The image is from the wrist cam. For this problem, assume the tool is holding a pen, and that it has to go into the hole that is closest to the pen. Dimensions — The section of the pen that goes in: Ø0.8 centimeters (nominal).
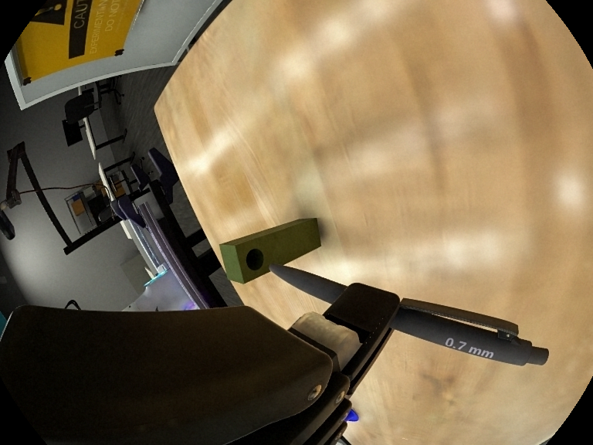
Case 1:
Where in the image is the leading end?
(271, 266)
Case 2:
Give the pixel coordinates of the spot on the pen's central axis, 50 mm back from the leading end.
(347, 297)
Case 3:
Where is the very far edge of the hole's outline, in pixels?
(263, 260)
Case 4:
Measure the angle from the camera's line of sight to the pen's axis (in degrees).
44°
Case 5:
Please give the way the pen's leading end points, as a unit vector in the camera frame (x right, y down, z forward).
[-0.72, -0.14, 0.68]
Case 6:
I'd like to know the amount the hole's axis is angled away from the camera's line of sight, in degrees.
37°
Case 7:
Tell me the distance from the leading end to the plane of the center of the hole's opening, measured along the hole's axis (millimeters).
12.5 mm
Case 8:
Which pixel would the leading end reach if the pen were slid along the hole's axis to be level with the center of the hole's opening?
(257, 264)
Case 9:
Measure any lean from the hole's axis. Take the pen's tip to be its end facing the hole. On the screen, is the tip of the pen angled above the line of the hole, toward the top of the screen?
Yes
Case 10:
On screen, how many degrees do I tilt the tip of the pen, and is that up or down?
11°, down
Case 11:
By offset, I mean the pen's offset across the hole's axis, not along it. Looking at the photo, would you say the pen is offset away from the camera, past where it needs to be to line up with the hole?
Yes
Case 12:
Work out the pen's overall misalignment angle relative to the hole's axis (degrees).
11°
